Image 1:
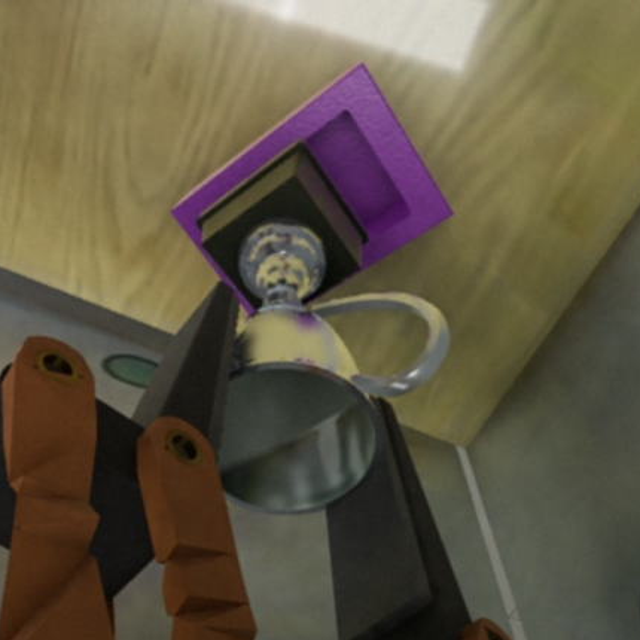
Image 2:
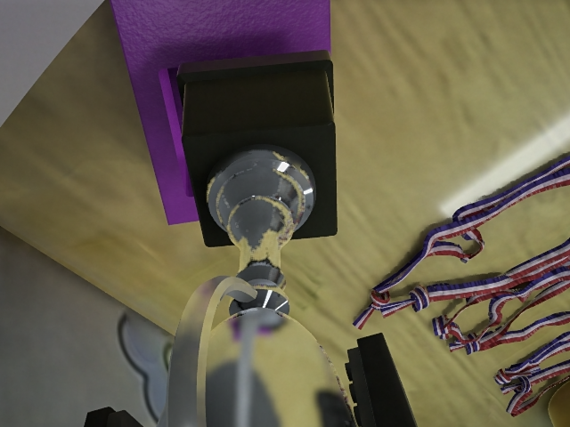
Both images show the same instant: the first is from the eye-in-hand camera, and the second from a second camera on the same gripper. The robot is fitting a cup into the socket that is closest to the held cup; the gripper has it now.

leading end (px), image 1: (282, 224)
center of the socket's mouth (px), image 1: (323, 202)
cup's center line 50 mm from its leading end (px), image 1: (280, 274)
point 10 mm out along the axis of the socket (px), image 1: (322, 207)
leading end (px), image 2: (262, 129)
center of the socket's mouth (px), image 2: (240, 129)
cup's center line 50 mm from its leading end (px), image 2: (266, 224)
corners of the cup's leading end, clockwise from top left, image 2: (177, 63), (330, 49), (333, 184), (205, 196)
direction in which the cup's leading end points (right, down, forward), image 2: [-0.06, -0.63, 0.78]
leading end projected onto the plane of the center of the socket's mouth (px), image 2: (253, 93)
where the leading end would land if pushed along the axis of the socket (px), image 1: (286, 208)
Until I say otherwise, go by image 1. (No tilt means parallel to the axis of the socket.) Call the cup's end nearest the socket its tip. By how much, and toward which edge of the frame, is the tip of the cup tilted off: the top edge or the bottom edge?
4° toward the top edge
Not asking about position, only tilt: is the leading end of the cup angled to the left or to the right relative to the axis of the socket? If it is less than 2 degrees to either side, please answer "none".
left
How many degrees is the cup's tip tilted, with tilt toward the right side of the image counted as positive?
-4°
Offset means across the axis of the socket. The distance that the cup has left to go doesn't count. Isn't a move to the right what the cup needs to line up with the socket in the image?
Yes
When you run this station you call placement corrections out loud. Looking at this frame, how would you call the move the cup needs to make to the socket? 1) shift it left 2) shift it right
2
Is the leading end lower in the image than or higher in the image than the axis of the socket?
lower
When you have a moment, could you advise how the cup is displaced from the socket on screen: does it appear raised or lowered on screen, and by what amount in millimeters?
Lowered, 3.6 mm
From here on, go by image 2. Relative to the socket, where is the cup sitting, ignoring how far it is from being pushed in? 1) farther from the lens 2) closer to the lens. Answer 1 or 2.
2
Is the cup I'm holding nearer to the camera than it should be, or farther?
It's nearer than it should be.
